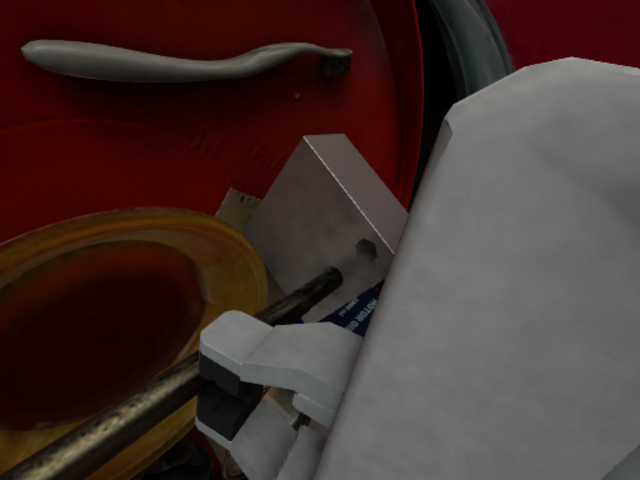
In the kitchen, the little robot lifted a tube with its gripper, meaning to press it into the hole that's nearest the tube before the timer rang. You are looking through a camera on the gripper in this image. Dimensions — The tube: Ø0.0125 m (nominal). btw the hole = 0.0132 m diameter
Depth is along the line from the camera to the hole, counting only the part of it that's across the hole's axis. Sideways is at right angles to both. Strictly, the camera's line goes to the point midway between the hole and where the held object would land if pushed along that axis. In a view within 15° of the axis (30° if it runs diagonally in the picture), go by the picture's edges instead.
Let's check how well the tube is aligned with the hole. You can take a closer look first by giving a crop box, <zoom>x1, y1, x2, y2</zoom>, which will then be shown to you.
<zoom>270, 200, 400, 330</zoom>
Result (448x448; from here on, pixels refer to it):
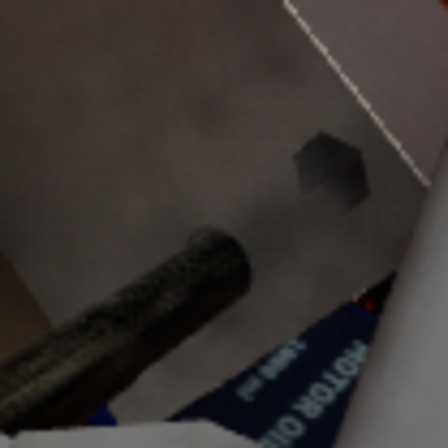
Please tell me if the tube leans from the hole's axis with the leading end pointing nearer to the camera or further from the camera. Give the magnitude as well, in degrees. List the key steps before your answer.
Leading end at (224, 265)
30 mm back along its center line: (94, 354)
If it were straight, that would be at (96, 351)
The difference has a component of 3.3 px further from the camera
At about 4.45 px/mm, that's 3.3 / 4.45 = 0.7 mm
Its back end leans asin(0.7 / 30) = 1° that way, so its leading end points nearer to the camera
Final answer: 1° nearer
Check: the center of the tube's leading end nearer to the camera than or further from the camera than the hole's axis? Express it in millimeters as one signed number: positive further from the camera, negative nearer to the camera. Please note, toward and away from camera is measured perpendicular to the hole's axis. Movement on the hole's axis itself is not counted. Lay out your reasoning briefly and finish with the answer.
Leading end at (224, 265), hole at (217, 264)
Gap along the axis ≈ 2.7 mm
Pushed straight in, it lands at (234, 258)
Its miss has a component of 17.3 px nearer to the camera
Scale that way ≈ 4.44 px/mm
Offset = 17.3 / 4.44 = 3.9 mm
Final answer: -3.9
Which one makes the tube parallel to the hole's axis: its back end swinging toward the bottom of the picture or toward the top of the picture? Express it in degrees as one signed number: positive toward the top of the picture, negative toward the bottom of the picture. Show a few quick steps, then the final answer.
Leading end at (224, 265)
30 mm back along its center line: (94, 354)
If it were straight, that would be at (96, 351)
The difference has a component of 2.1 px toward the bottom of the picture
At about 7.41 px/mm, that's 2.1 / 7.41 = 0.3 mm
Its back end leans asin(0.3 / 30) = 1° that way, so its leading end points toward the top of the picture
Final answer: 1
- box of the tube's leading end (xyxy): [195, 231, 254, 298]
